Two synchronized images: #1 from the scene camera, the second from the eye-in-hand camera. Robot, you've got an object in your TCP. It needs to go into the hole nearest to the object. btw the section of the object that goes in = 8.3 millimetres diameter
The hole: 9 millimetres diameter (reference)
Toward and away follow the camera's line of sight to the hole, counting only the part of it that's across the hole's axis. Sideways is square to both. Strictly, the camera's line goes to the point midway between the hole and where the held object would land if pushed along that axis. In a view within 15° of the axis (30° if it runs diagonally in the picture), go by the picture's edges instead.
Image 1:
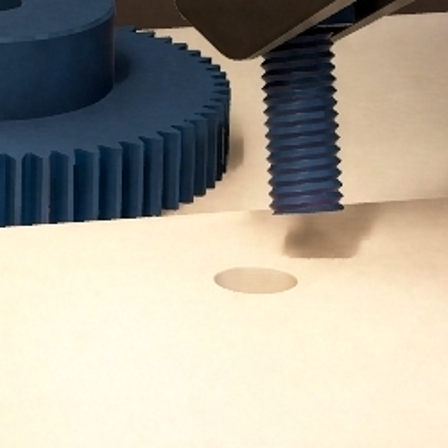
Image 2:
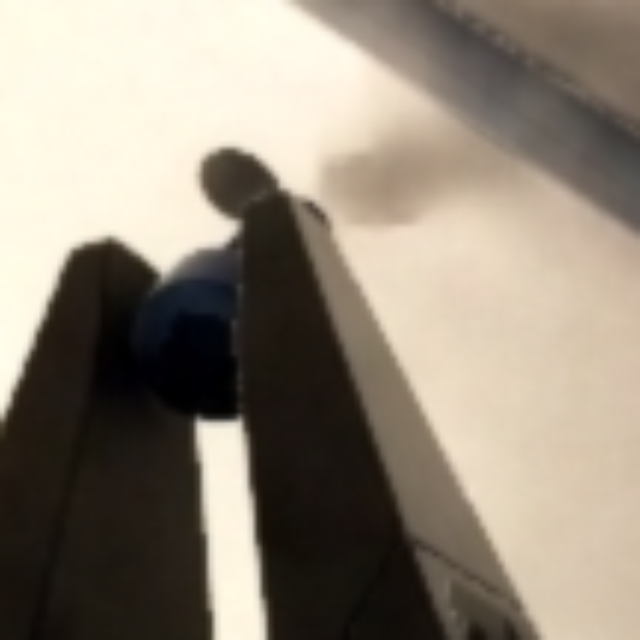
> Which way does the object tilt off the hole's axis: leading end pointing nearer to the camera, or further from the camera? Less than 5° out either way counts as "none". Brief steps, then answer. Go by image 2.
Leading end at (291, 232)
20 mm back along its center line: (232, 313)
If it were straight, that would be at (201, 361)
The difference has a component of 48.5 px nearer to the camera
At about 7.76 px/mm, that's 48.5 / 7.76 = 6.2 mm
Its back end leans asin(6.2 / 20) = 18° that way, so its leading end points further from the camera
Answer: Further

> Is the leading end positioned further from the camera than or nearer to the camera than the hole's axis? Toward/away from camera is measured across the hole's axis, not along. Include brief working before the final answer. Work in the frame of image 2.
Image 2: leading end at (291, 232), hole at (239, 187)
Image 1: leading end at (306, 212), hole at (255, 278)
Let g be the gap along the axis, d the offset away from image 2's camera, and s the offset to the right in image 2
s ≈ 6.8 mm
In image 2 it looks 0.5 mm out along the axis: 0.68 g + 0.73 d - 0.02 s = 0.5
In image 1 it looks 7.6 mm out along the axis: 0.94 g - 0.33 d + 0.09 s = 7.6
Solving: g = 5.8 mm, d = -4.6 mm
Answer: Nearer

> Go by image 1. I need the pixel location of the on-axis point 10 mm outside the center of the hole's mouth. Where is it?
(259, 192)

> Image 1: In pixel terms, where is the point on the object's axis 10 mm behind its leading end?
(301, 121)

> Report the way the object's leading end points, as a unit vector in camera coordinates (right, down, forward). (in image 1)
[0.06, 1.00, 0.06]

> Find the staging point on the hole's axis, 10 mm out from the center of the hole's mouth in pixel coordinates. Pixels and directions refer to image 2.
(196, 243)

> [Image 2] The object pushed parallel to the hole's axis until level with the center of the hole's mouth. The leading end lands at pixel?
(314, 199)

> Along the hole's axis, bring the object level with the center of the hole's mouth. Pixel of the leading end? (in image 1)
(304, 261)
